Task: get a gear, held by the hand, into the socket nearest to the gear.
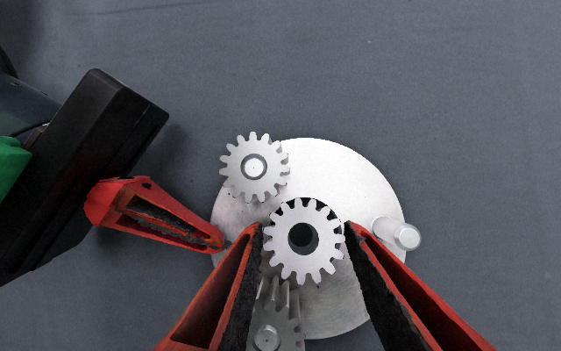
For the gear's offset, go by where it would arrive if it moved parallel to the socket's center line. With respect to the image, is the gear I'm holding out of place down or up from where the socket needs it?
up

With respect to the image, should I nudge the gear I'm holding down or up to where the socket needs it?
down

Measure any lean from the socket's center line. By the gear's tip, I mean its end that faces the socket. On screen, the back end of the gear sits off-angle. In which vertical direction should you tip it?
Down

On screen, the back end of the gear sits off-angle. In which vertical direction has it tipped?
Up

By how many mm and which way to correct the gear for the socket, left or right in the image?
3.1 mm right

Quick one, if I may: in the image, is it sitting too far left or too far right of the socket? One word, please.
left
